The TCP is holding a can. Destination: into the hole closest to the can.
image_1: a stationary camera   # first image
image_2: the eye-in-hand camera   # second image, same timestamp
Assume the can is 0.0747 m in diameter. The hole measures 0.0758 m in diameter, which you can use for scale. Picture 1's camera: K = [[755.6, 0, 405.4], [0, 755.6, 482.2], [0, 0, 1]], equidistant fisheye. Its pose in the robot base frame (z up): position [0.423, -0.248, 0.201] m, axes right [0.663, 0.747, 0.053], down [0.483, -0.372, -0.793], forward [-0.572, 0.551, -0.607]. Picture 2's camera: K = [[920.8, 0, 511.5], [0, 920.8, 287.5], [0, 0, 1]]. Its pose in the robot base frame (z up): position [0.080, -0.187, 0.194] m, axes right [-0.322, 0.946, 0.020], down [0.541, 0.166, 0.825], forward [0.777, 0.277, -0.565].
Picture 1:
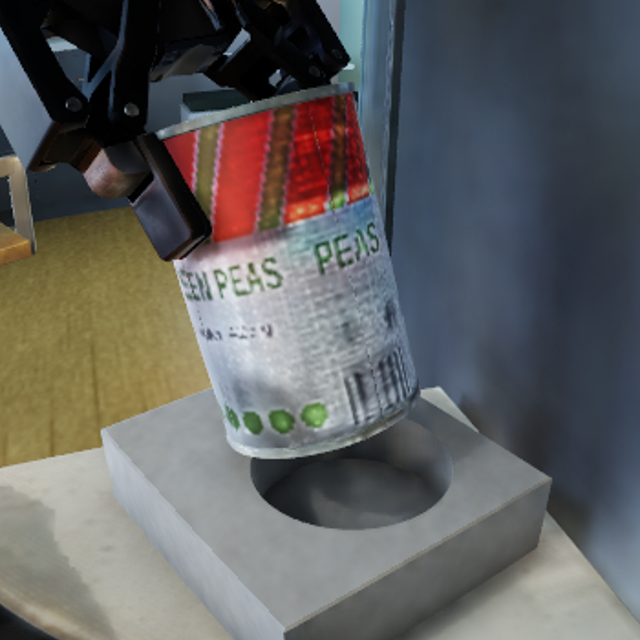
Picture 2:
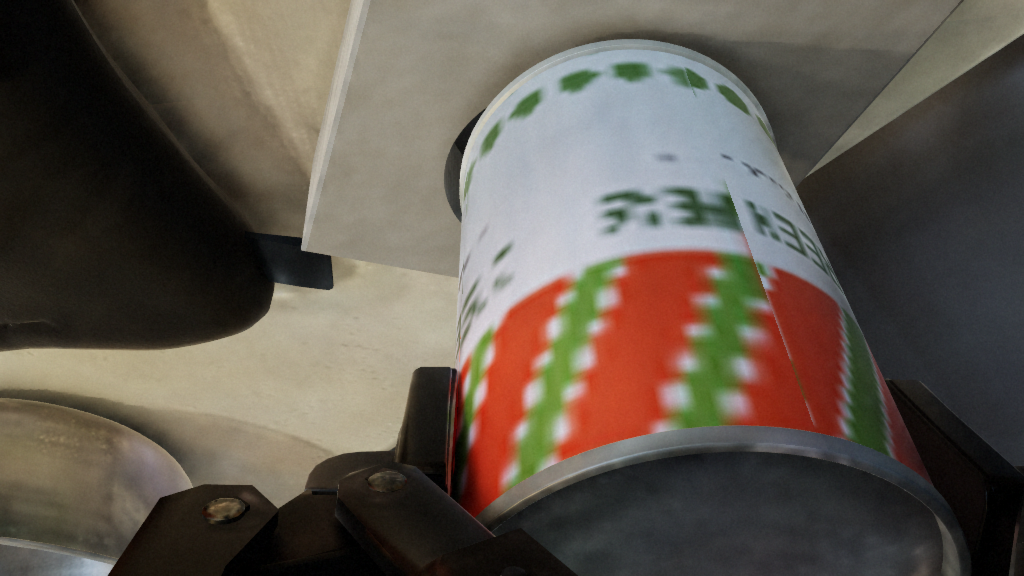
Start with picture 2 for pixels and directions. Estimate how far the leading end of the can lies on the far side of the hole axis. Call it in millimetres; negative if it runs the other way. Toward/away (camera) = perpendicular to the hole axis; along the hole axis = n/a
-15.1

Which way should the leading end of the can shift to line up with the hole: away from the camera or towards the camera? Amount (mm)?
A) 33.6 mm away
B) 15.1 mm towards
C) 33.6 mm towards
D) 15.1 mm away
D

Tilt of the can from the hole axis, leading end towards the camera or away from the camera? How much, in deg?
17 degrees away

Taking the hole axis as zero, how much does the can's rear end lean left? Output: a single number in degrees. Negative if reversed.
-2

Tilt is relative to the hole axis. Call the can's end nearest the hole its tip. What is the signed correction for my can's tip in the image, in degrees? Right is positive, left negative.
2°
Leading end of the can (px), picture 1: (323, 409)
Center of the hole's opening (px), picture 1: (351, 462)
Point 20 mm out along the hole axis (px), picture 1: (352, 417)
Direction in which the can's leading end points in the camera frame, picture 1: [0.20, 0.85, 0.48]
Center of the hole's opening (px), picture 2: (589, 182)
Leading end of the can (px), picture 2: (617, 187)
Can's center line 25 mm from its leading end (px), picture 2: (628, 249)
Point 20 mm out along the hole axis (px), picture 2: (594, 243)
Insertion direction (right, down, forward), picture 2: [-0.02, -0.82, 0.57]
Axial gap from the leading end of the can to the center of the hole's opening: 15.5 mm
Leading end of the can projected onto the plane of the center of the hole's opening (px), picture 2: (611, 139)
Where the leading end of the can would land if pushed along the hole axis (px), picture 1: (323, 443)
